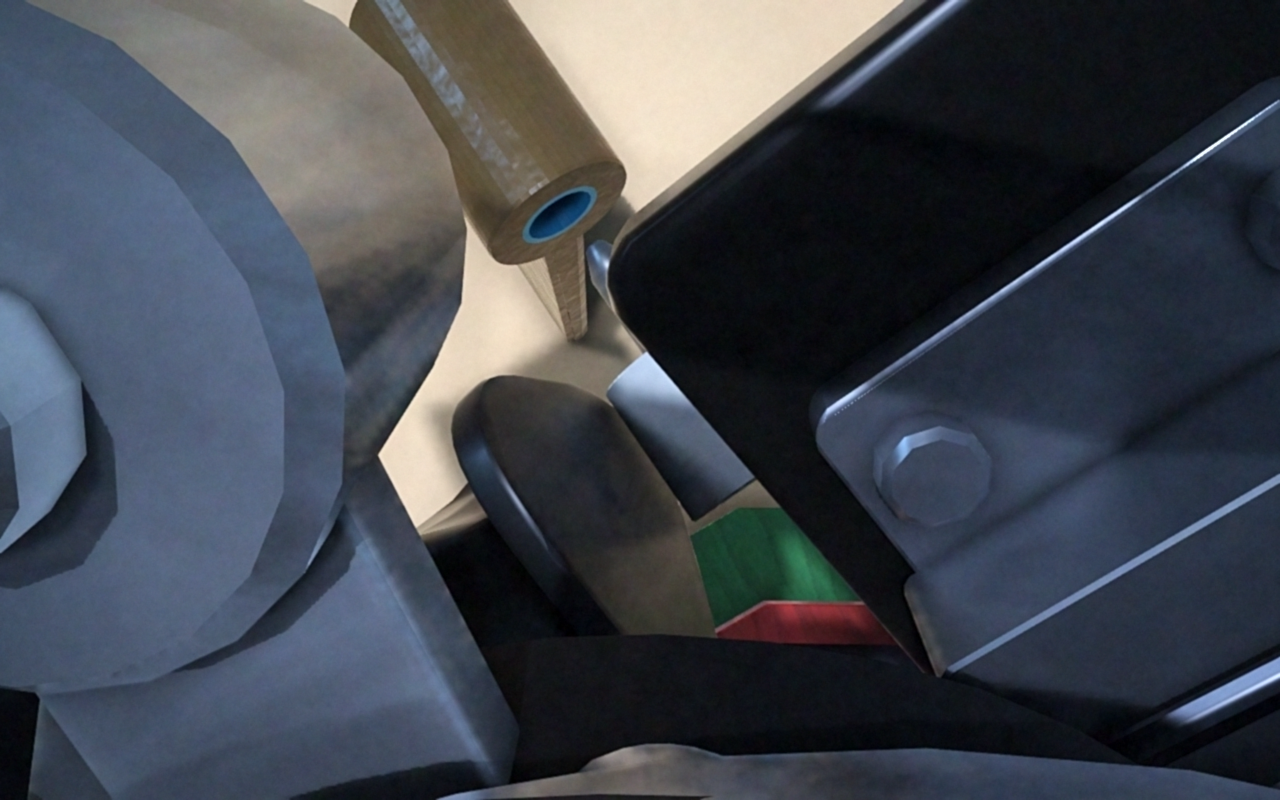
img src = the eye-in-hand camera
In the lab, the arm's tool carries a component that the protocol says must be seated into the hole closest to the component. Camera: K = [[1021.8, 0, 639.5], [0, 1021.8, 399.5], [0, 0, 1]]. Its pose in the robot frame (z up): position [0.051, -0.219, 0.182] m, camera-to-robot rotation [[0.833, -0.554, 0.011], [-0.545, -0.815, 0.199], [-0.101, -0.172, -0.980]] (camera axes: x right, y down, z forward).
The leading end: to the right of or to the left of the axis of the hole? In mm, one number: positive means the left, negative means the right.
-1.5
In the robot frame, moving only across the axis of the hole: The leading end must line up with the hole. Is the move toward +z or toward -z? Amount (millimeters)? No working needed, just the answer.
-z, 0.2 mm
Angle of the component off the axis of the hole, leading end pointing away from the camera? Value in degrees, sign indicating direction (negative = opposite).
-4
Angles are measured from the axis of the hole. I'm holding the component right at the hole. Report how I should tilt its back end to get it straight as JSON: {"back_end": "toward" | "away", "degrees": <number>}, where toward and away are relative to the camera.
{"back_end": "toward", "degrees": 4}
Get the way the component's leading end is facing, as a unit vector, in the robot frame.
[-0.02, 1.00, 0.07]
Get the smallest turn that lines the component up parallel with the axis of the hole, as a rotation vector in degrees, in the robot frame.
[-4, 0, -1]
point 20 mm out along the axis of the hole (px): [641, 335]
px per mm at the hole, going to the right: 7.5
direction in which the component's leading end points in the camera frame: [-0.56, -0.81, 0.14]
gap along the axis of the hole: 6.2 mm
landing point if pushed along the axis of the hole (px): [569, 208]
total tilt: 4°
